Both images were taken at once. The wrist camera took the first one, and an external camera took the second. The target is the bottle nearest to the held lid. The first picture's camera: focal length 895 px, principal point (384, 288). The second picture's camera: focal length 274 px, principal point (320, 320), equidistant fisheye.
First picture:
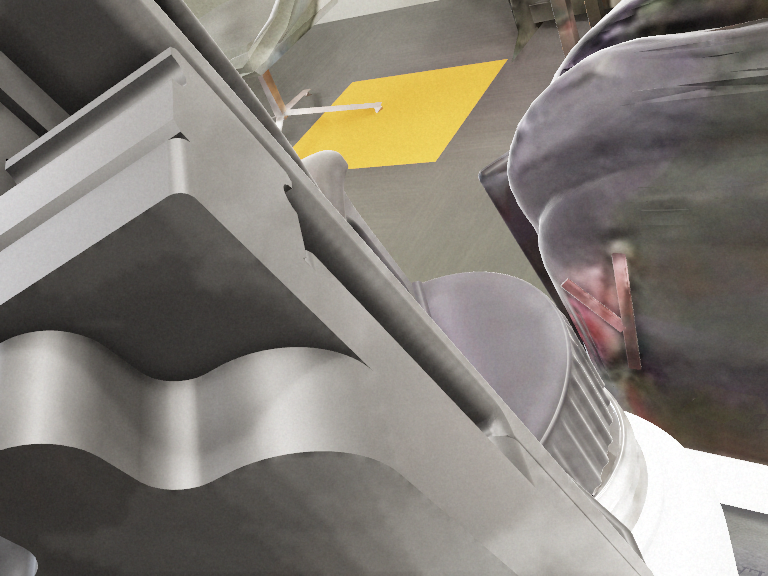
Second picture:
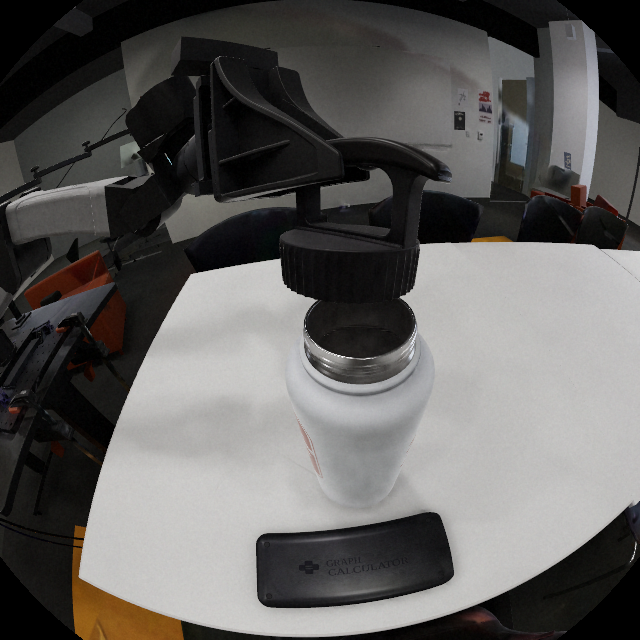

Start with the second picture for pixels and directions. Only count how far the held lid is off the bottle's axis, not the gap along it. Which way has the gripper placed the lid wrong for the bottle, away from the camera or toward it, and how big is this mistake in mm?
Away from the camera, 15 mm.
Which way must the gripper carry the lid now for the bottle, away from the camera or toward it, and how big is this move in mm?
Toward the camera, 15 mm.
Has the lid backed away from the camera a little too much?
Yes
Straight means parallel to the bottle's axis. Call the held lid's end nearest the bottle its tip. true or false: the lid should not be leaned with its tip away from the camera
false
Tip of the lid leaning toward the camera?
Yes
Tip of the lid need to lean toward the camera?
No
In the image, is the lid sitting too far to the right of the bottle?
No
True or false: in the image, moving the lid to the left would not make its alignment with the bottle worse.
False
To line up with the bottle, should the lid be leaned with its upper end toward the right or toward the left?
Its upper end should be leaned toward the left.
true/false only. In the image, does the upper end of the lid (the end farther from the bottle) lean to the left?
false
